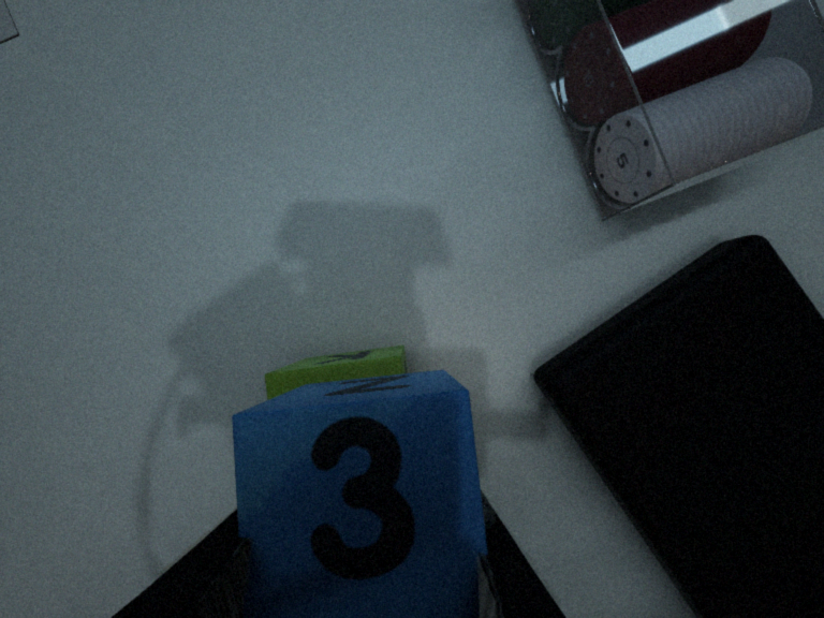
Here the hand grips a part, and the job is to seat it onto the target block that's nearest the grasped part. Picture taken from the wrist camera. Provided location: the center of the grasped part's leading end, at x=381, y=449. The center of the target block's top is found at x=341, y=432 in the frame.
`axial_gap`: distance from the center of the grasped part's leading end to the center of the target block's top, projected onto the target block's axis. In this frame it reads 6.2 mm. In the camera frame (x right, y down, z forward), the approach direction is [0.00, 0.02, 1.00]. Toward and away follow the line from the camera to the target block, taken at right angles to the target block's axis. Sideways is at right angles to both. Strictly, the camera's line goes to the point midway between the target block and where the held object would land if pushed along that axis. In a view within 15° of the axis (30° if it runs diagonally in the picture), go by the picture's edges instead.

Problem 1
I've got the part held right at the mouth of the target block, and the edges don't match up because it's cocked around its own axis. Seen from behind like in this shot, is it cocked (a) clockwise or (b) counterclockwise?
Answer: a

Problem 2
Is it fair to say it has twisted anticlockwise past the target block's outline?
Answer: No

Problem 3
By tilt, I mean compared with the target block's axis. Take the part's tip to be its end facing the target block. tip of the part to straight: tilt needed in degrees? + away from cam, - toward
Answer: -4°

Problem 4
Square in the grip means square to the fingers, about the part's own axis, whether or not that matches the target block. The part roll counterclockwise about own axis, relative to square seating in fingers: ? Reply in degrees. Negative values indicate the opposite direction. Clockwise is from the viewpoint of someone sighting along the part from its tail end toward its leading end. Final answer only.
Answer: 9

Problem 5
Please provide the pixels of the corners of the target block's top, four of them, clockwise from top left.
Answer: x=262, y=373, x=401, y=354, x=419, y=492, x=279, y=510

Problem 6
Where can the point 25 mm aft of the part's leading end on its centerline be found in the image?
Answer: x=374, y=478

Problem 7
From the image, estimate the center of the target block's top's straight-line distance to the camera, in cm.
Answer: 13.6 cm

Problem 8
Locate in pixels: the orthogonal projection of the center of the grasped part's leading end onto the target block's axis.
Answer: x=337, y=438

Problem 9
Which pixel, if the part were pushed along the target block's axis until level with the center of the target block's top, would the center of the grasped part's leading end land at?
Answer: x=383, y=442
